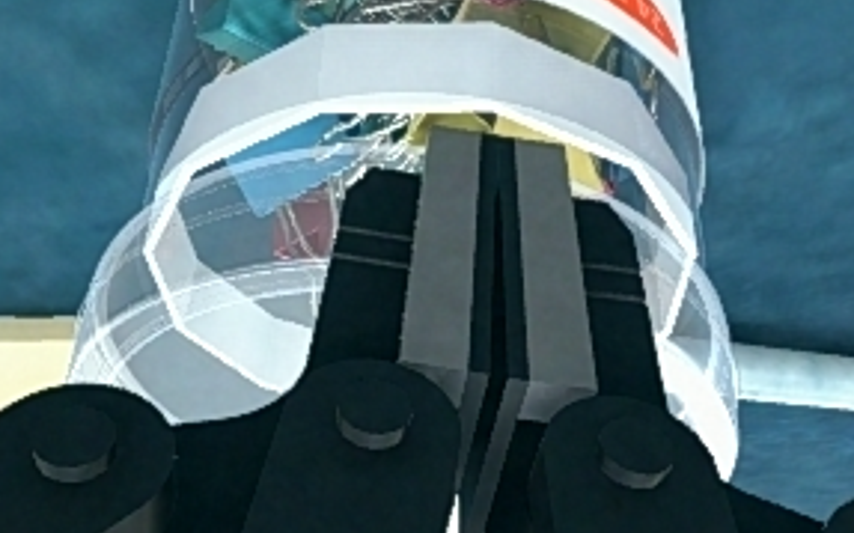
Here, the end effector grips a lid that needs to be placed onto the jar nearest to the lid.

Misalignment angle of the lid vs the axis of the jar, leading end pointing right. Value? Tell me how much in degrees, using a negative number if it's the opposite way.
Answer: 2
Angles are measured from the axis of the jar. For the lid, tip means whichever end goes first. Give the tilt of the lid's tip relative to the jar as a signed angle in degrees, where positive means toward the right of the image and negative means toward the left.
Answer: +2°
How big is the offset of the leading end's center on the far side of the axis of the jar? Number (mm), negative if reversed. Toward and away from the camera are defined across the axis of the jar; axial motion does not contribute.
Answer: -0.9
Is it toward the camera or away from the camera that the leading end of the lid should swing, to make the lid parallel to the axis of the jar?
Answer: Toward
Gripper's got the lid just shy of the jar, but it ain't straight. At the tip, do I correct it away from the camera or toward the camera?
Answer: Toward
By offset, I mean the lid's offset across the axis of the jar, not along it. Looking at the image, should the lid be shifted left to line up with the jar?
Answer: No
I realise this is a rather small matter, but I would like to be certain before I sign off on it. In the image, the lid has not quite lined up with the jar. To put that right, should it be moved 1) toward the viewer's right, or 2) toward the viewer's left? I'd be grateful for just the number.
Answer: 1
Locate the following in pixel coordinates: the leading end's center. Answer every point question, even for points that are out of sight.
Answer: (404, 363)
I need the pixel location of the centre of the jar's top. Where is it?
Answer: (416, 294)
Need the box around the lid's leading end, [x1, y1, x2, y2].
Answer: [91, 141, 727, 498]
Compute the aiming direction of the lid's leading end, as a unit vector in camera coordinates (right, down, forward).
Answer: [0.08, -0.83, 0.56]
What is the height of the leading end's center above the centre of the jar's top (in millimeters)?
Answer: 14.5 mm
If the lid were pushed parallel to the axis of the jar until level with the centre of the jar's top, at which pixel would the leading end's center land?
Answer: (407, 290)
